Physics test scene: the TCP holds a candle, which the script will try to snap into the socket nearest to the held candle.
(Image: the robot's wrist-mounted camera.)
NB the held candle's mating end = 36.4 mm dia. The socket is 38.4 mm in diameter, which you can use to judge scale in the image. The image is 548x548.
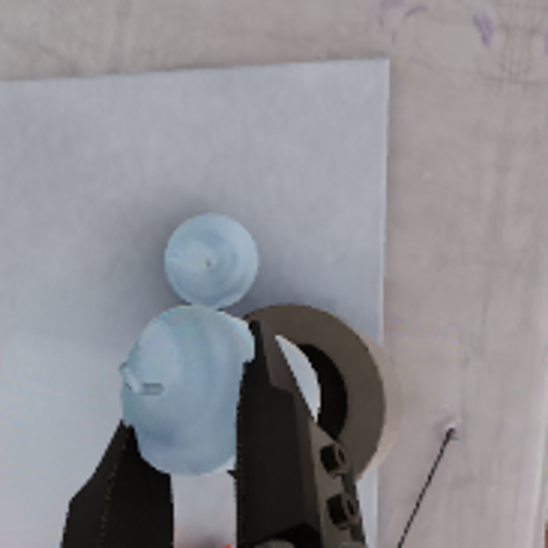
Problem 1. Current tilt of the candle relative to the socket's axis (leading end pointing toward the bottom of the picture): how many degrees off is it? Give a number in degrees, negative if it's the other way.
3
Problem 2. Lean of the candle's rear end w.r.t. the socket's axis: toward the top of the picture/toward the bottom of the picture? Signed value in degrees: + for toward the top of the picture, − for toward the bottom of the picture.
3
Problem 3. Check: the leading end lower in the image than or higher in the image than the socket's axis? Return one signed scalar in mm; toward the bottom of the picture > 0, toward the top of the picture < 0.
-1.0
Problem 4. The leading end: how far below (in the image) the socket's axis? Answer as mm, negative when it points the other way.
-1.0
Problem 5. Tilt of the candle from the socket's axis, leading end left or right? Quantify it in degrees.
right, 11 deg
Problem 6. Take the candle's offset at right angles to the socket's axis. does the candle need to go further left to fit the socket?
yes
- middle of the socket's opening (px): (287, 399)
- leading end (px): (265, 396)
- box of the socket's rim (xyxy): [230, 338, 348, 464]
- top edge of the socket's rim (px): (285, 338)
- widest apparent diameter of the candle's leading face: 125 px
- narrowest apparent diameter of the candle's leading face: 107 px
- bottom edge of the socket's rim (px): (289, 464)
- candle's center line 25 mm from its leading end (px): (218, 391)
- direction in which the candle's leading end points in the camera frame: [0.54, 0.29, 0.79]
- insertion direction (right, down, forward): [0.38, 0.26, 0.89]
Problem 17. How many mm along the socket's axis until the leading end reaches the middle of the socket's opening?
Hard to tell from this far: probably 14 to 38 mm. A closer look would settle it.
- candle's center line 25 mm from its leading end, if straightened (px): (235, 396)
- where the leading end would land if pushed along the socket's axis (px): (295, 396)
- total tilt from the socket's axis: 11 deg
